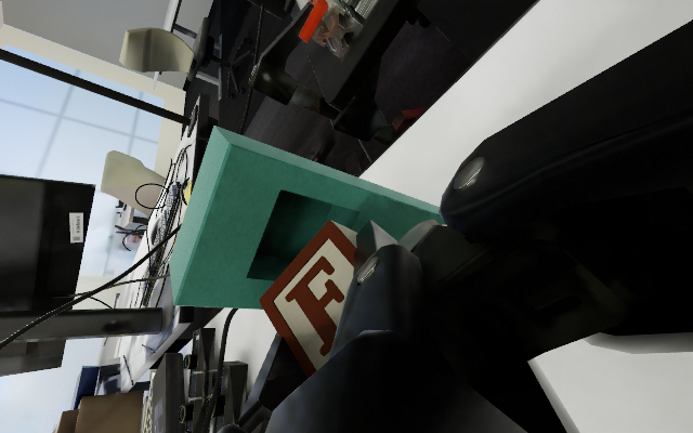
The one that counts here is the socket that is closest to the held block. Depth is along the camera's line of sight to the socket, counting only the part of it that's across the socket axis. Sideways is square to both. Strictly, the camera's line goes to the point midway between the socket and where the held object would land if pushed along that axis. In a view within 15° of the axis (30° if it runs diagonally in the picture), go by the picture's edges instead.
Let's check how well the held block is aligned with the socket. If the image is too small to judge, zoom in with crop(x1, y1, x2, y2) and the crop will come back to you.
crop(150, 140, 410, 400)
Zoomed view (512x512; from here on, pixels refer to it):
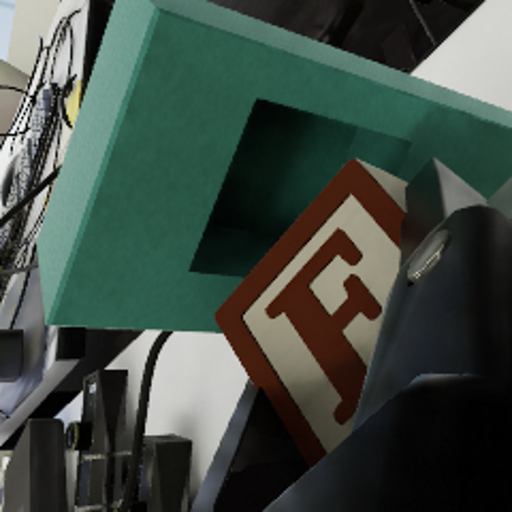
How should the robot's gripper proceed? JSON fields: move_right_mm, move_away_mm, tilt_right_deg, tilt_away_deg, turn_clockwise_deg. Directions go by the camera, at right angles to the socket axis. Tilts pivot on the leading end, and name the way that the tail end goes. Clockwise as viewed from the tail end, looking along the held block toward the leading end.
{"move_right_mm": 0.6, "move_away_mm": -0.1, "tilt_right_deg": 1, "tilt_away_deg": -20, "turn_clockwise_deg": -15}
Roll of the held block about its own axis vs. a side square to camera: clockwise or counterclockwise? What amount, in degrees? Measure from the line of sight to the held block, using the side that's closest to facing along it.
counterclockwise, 20 degrees
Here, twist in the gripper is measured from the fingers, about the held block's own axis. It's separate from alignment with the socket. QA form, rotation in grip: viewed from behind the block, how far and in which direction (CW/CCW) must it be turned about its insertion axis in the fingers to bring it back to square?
2° CCW
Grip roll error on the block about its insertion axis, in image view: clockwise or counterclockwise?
clockwise
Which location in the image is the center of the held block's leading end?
(339, 251)
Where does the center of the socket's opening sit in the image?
(306, 203)
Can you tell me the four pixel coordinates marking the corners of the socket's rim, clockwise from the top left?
(256, 97), (413, 141), (345, 287), (187, 271)
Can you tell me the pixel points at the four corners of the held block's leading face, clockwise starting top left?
(352, 154), (444, 199), (330, 322), (210, 315)
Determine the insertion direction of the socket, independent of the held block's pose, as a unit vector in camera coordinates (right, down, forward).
[-0.48, -0.41, 0.78]
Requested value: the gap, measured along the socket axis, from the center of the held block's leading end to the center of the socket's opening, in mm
14.5 mm
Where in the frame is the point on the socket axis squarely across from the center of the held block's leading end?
(342, 248)
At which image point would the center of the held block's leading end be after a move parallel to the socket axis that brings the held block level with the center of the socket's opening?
(303, 206)
